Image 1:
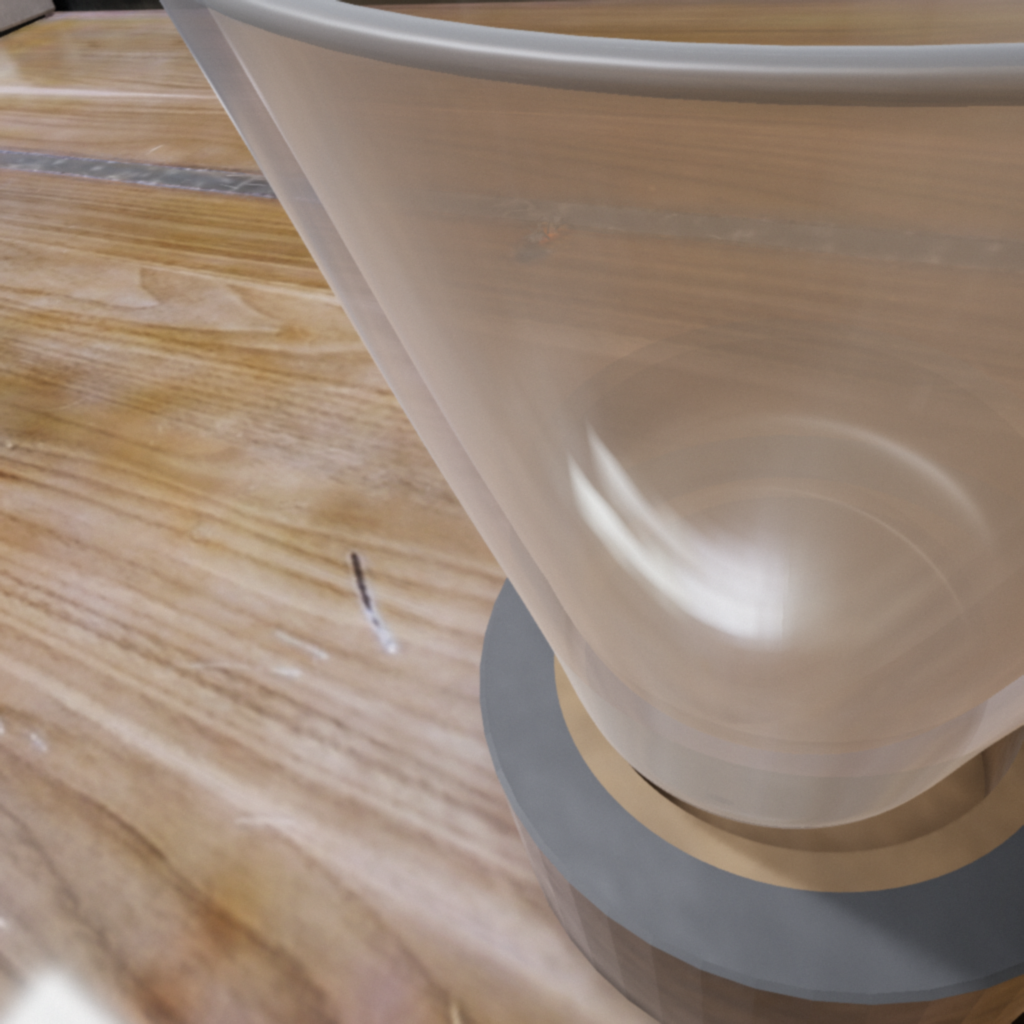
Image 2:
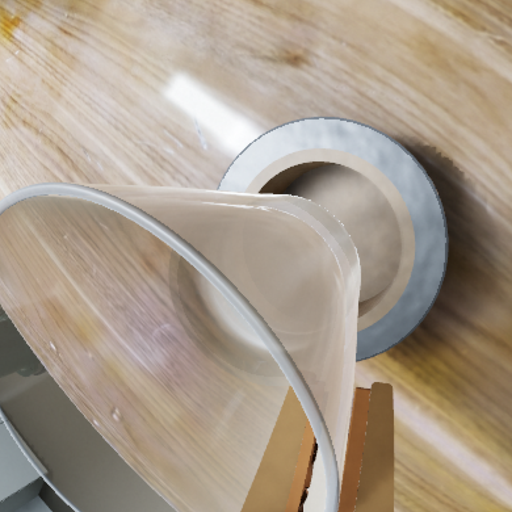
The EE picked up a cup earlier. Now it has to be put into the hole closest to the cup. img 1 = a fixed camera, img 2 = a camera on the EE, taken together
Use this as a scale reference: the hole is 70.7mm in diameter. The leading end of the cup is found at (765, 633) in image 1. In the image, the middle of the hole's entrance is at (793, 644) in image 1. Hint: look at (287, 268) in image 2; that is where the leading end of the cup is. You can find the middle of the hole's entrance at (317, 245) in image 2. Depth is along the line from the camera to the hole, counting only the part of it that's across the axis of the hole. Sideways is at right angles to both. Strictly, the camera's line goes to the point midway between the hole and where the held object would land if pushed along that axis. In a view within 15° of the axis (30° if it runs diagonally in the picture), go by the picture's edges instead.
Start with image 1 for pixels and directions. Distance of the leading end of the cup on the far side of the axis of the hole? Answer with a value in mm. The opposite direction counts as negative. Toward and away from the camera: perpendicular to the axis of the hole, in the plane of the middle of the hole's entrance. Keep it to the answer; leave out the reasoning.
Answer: -9.8

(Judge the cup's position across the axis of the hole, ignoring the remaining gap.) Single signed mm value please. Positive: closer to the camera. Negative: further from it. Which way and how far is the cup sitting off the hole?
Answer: 9.8

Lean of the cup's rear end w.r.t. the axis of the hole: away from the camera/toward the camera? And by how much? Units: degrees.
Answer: Toward, 5.4°

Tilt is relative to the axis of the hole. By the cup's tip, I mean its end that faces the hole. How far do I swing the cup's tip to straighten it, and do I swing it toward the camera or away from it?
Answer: 5.4°, toward the camera

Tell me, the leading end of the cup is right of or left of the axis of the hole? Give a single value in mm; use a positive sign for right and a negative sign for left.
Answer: -4.4

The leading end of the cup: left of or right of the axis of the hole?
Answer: Left

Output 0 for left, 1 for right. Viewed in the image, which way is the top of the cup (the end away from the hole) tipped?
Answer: 1

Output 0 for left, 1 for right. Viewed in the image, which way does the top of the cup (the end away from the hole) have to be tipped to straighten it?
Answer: 0
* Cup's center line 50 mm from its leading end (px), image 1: (806, 394)
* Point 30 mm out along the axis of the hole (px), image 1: (806, 524)
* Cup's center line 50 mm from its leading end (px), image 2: (228, 319)
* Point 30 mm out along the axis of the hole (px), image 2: (293, 257)
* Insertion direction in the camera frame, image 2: [0.40, -0.12, 0.91]
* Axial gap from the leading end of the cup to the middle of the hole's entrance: 15.6 mm
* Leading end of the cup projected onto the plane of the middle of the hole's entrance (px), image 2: (300, 261)
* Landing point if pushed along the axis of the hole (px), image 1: (761, 690)
